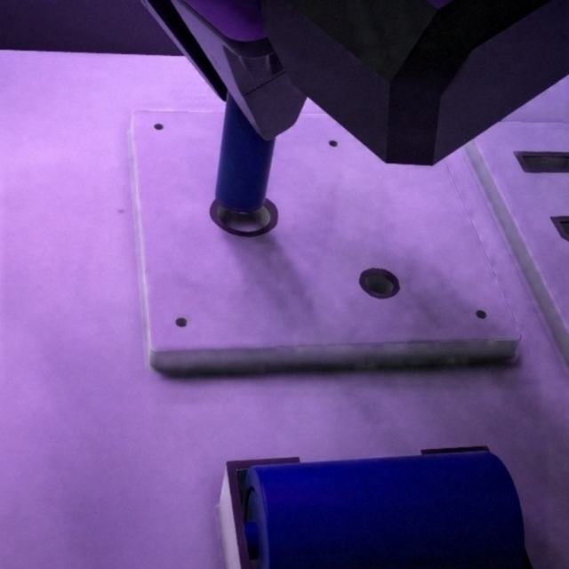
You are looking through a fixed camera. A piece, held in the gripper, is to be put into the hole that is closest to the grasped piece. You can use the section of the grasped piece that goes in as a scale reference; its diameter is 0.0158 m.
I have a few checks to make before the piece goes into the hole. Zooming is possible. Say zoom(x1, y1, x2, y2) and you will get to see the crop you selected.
zoom(150, 70, 340, 260)
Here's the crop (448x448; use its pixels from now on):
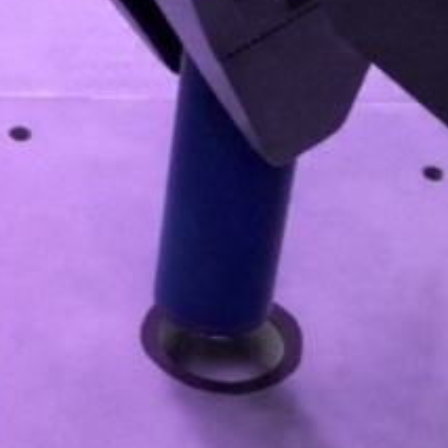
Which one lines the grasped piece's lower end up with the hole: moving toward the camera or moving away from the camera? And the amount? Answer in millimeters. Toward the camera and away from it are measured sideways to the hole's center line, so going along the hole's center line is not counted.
Away, 1.7 mm
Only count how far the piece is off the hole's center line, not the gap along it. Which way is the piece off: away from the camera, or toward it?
toward
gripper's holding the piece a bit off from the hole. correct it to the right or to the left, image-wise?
to the right
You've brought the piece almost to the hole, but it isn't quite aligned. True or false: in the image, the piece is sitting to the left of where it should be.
True
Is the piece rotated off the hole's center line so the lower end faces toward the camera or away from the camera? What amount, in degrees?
Toward, 1°
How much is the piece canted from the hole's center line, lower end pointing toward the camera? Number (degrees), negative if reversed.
1
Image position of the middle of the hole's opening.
(222, 338)
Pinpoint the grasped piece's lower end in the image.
(211, 300)
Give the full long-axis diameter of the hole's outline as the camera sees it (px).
128 px
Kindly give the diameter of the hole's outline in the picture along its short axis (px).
84 px
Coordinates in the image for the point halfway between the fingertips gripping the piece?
(238, 96)
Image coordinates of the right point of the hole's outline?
(285, 348)
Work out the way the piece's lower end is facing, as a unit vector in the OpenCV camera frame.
[-0.15, 0.70, 0.70]
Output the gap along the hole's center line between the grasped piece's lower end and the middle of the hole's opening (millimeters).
7.7 mm
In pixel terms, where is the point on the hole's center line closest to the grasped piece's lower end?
(228, 295)
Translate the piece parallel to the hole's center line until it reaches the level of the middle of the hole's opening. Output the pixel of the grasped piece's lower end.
(205, 344)
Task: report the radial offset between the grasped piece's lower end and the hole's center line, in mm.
2.7 mm
